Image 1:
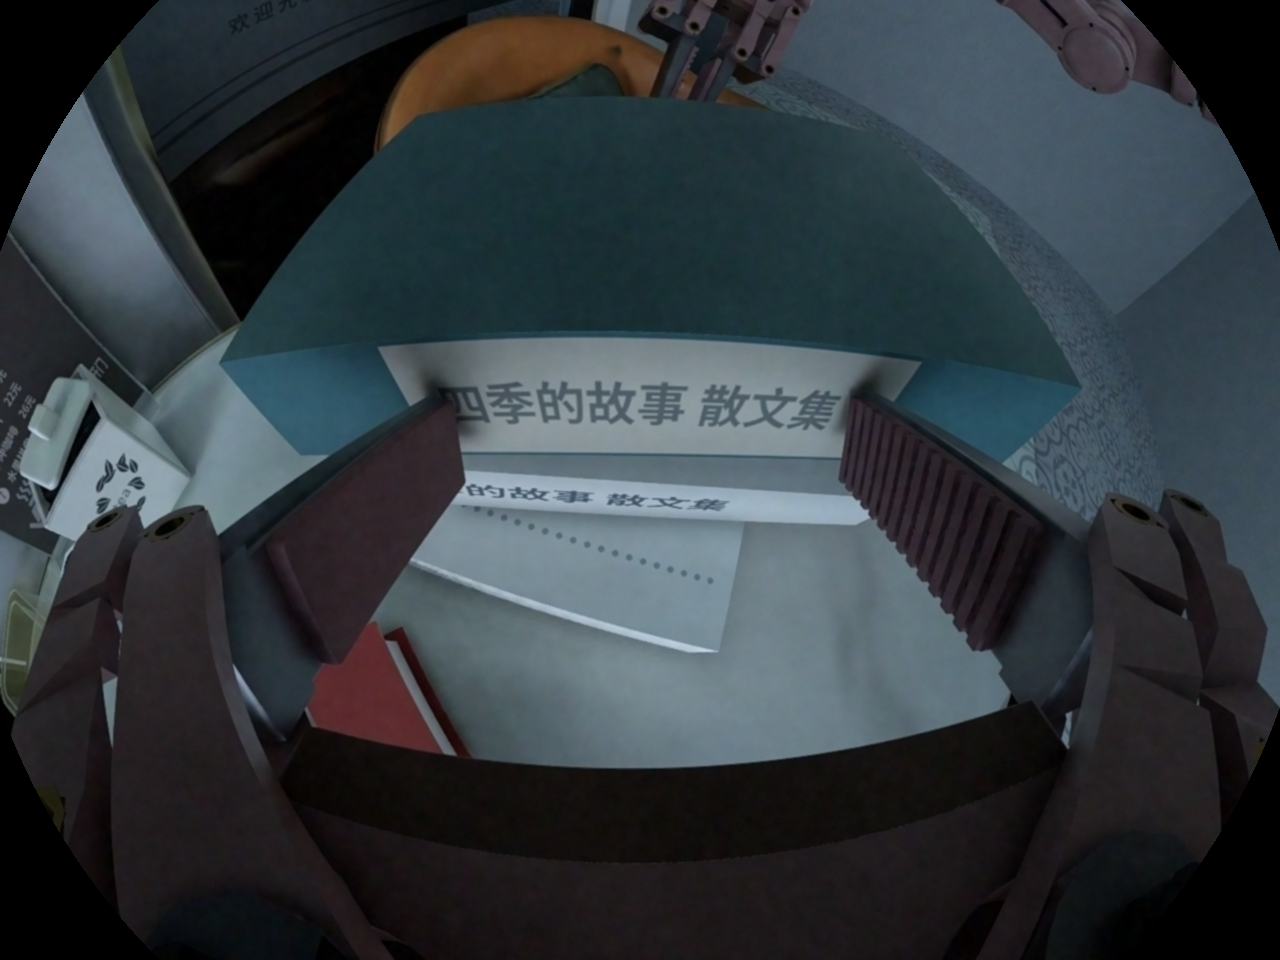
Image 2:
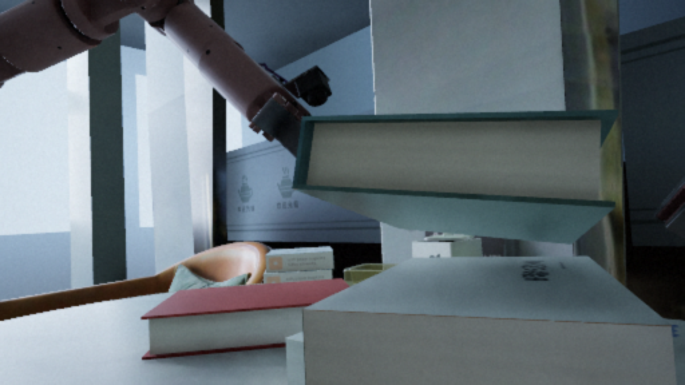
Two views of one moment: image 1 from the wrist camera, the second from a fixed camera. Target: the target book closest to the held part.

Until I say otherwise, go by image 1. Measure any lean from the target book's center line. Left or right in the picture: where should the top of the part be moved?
Right
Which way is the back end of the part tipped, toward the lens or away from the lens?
Away from the lens
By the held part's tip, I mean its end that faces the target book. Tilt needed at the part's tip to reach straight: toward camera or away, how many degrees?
Away, 4.9°
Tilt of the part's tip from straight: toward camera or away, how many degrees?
Toward, 4.9°
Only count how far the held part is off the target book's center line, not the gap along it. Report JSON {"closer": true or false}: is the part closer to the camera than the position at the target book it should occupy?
{"closer": true}
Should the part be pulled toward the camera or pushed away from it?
pushed
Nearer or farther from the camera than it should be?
nearer
